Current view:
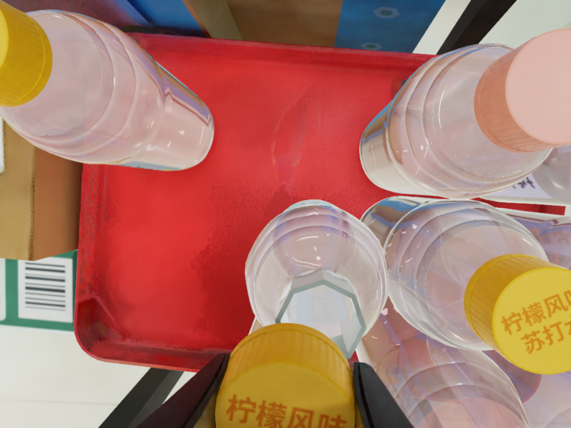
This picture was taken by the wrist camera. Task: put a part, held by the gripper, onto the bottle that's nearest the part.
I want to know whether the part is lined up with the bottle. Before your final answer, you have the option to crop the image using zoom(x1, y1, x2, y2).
zoom(170, 198, 400, 428)
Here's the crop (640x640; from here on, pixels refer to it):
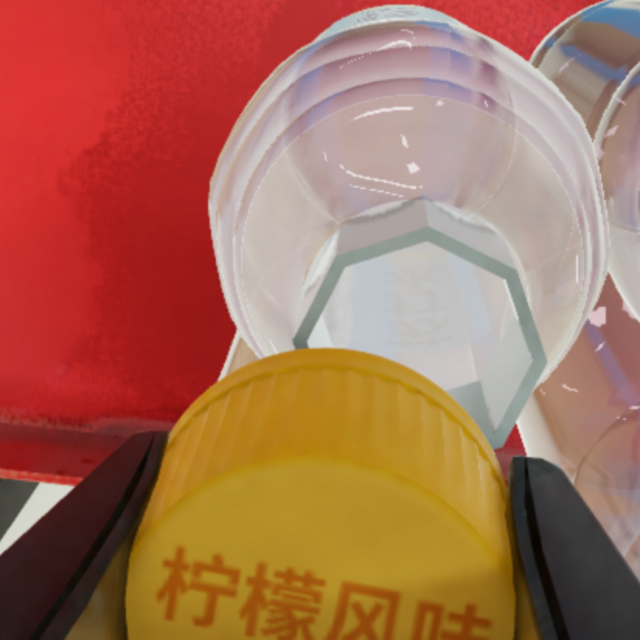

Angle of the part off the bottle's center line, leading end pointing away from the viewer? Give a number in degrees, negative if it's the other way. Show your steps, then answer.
If it were straight, the part would be seen about 27° from end-on
It's seen about 29° from end-on
Its back end leans 29 - 27 = 2° away from the viewer, so its leading end points toward the viewer
Answer: -2

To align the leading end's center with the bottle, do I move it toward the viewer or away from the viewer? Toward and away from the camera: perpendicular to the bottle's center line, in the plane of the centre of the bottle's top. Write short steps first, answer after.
Leading end at [327, 521], bottle at [420, 351]
Gap along the axis ≈ 18.4 mm
Pushed straight on, it lands at [336, 434]
Its miss has a component of 85.1 px away from the viewer
Scale that way ≈ 9.52 px/mm
Offset = 85.1 / 9.52 = 8.9 mm
Answer: Toward

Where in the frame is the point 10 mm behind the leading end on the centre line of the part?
[321, 588]

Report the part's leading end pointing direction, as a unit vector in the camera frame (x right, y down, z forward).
[0.06, -0.10, 0.99]

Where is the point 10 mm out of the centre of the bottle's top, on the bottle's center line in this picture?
[423, 388]
